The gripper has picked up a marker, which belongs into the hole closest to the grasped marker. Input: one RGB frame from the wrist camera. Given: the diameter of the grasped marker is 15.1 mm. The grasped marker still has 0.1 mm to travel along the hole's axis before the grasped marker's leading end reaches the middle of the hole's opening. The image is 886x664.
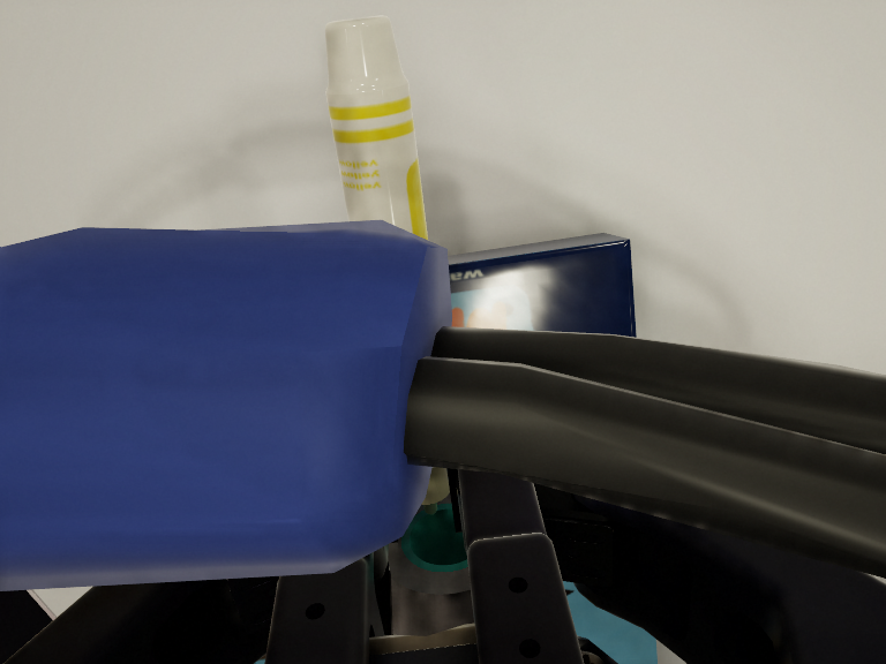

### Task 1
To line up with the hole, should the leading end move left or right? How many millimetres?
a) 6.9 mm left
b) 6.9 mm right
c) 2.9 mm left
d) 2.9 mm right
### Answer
d
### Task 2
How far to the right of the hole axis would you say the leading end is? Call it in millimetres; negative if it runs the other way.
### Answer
-2.9
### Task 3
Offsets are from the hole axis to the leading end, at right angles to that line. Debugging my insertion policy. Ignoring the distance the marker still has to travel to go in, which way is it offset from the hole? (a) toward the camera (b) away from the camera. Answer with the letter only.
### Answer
b
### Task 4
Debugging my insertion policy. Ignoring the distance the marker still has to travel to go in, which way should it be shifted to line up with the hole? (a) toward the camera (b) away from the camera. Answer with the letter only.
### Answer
a
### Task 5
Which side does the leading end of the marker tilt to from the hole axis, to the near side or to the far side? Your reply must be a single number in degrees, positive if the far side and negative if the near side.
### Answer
-1
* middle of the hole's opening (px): [447, 535]
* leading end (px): [431, 513]
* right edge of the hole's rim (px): [484, 529]
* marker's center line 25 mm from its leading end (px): [418, 430]
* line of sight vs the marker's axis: 48°
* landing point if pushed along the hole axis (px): [431, 513]
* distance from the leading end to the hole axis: 8.8 mm
